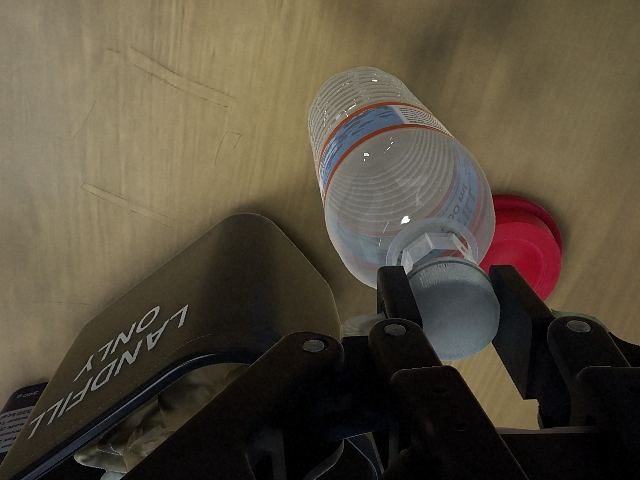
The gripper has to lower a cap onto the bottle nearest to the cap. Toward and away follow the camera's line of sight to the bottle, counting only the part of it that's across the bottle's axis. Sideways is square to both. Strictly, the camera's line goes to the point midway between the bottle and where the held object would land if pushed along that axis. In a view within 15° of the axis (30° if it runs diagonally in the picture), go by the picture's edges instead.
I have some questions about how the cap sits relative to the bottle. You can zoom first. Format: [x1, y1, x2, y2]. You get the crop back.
[360, 200, 550, 390]
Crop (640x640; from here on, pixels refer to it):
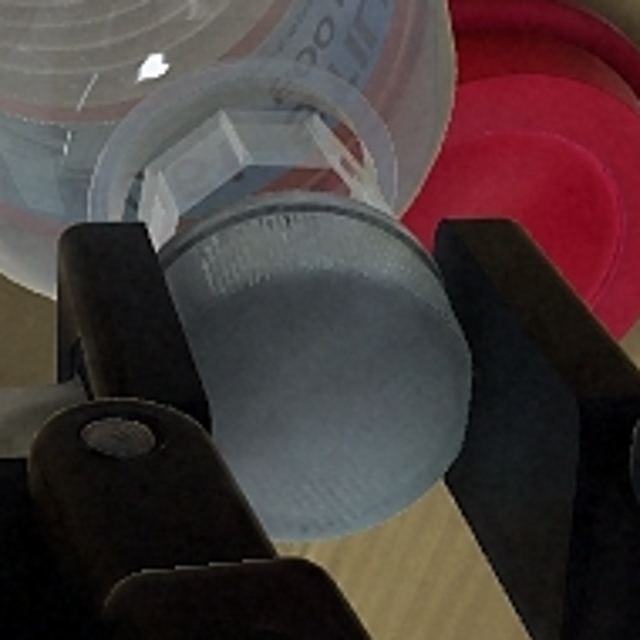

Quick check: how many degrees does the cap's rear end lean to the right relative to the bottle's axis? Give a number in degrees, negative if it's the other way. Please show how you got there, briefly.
Leading end at (282, 334)
10 mm back along its center line: (305, 397)
If it were straight, that would be at (314, 400)
The difference has a component of 7.5 px to the left
At about 12.12 px/mm, that's 7.5 / 12.12 = 0.6 mm
Its rear end leans asin(0.6 / 10) = 3° that way, so its leading end points to the right
So: -3

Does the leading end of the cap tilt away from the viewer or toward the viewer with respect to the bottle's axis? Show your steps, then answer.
If it were straight, the cap would be seen about 37° from end-on
It's seen about 33° from end-on
Its rear end leans 37 - 33 = 4° toward the viewer, so its leading end points away from the viewer
So: away
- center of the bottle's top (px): (272, 257)
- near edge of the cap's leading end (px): (218, 205)
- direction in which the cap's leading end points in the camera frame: [0.01, -0.43, 0.90]

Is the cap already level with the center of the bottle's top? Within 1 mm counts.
no
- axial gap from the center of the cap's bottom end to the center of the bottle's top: 11.4 mm
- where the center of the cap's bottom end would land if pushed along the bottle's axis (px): (250, 268)
